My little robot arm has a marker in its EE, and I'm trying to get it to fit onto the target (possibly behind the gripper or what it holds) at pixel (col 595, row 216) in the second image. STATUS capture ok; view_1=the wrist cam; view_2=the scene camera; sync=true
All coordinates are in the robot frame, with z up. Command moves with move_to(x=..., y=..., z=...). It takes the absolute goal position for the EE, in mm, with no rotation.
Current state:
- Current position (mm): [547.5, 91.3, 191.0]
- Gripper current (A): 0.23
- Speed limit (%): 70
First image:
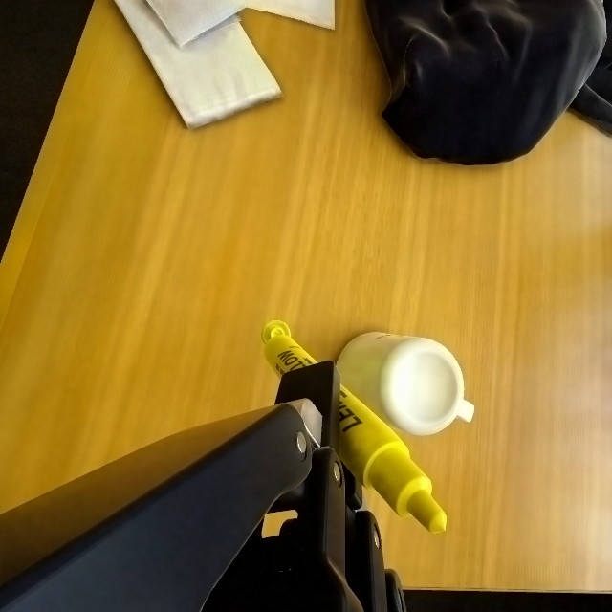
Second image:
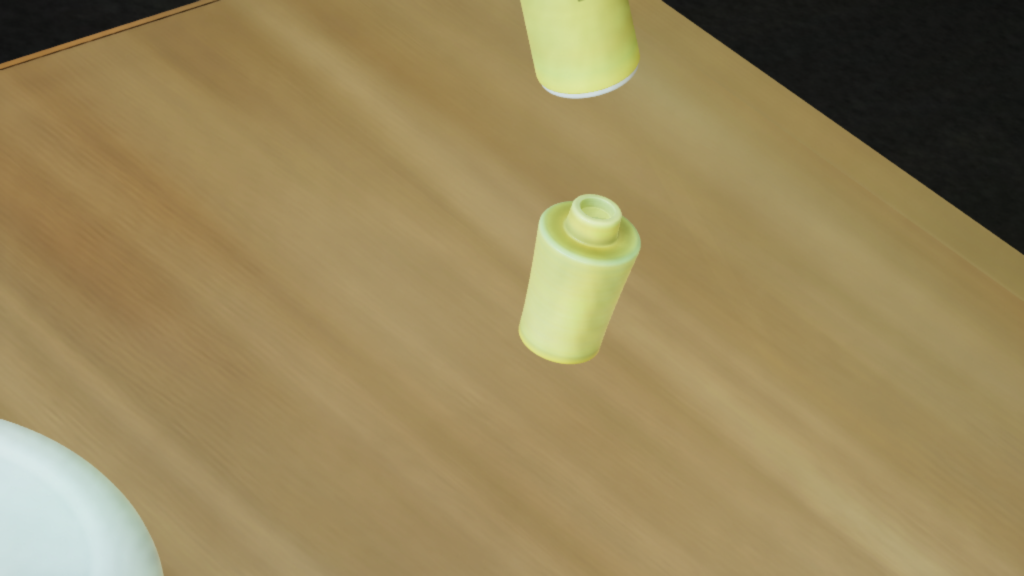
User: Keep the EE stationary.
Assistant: move_to(x=547.5, y=91.3, z=191.0)
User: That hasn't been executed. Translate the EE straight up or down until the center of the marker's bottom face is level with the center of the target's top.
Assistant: move_to(x=547.5, y=91.3, z=166.1)
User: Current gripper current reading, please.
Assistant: 0.23 A
